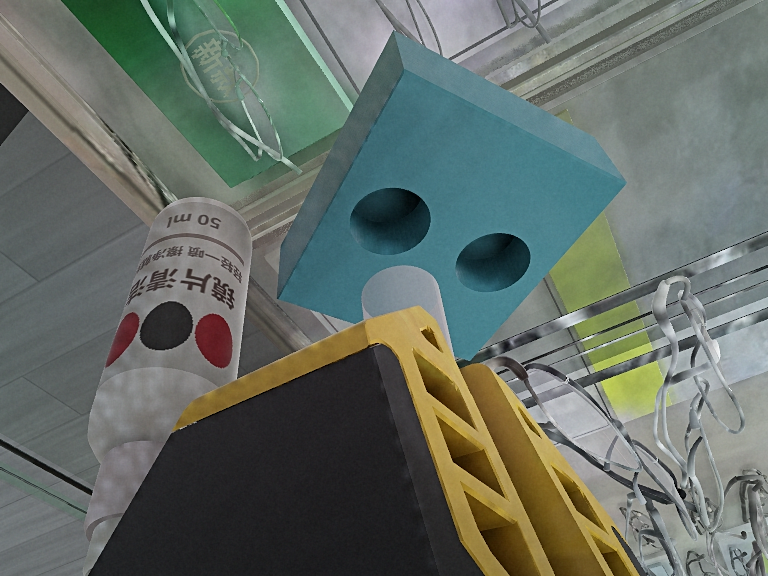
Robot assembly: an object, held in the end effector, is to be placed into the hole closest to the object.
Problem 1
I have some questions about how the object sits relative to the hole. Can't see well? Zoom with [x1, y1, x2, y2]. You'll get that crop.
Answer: [270, 90, 570, 390]
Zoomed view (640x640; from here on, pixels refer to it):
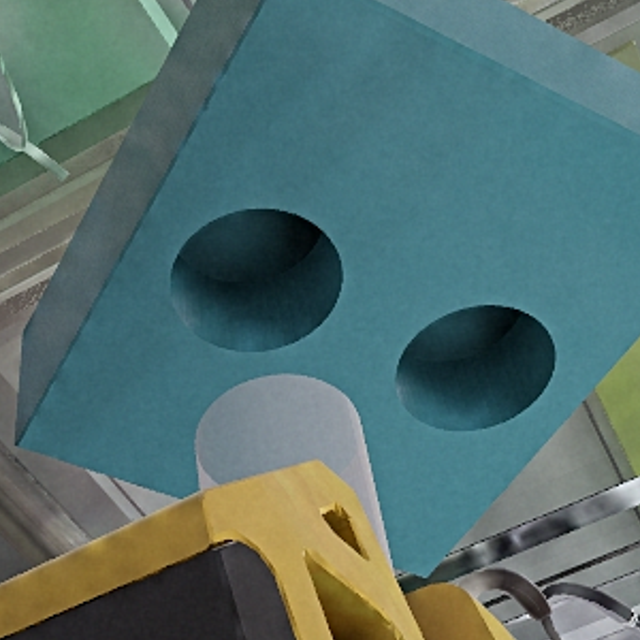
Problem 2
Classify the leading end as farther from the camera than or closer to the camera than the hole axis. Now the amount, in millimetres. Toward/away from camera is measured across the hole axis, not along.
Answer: 4.4 mm closer
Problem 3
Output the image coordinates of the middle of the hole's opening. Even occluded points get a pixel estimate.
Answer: (256, 283)
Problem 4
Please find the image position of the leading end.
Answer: (278, 439)
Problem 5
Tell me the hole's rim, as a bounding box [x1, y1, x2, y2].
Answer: [169, 208, 342, 352]
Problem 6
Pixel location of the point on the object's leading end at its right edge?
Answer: (361, 426)
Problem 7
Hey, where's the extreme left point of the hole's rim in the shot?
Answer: (170, 296)
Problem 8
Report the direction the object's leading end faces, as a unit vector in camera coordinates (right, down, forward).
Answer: [-0.09, -0.65, 0.75]
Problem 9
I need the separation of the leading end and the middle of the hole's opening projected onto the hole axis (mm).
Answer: 32.7
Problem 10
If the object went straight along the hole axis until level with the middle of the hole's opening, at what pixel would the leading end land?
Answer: (249, 253)
